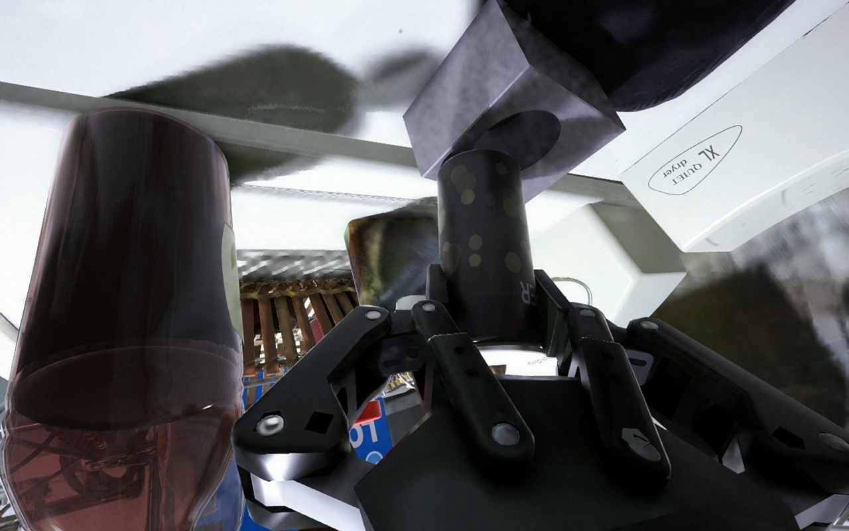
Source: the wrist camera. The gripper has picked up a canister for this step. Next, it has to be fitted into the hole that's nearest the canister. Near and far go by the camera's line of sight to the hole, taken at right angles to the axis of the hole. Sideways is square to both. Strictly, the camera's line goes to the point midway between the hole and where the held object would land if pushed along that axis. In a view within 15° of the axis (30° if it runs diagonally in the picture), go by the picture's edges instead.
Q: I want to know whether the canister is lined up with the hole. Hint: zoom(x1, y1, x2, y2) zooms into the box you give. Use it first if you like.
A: zoom(260, 40, 620, 400)
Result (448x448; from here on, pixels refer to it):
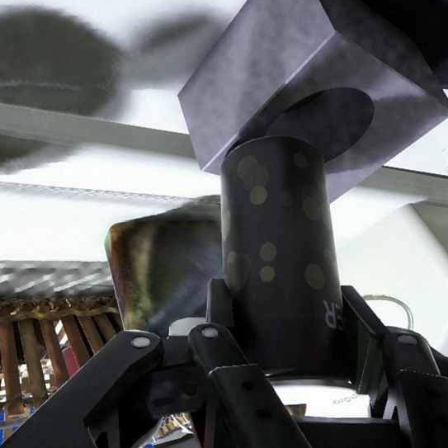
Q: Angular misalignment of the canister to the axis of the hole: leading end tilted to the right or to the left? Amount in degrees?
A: Right, 12°
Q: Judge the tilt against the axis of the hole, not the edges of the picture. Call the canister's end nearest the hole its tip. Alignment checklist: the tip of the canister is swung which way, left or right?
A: right
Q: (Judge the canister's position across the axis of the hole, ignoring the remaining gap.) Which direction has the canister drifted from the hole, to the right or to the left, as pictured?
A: It has drifted to the left.
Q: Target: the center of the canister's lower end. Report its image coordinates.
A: [270, 165]
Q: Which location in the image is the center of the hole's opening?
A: [317, 133]
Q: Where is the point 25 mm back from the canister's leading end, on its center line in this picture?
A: [276, 221]
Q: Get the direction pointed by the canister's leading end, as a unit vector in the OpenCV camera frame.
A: [-0.04, -0.93, 0.35]
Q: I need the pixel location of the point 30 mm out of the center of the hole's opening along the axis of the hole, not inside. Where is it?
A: [345, 196]
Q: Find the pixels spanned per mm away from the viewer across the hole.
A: 1.5
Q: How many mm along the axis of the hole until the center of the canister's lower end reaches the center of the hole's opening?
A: 5.7 mm
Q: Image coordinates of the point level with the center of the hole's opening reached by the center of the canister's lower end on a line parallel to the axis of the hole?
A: [266, 154]
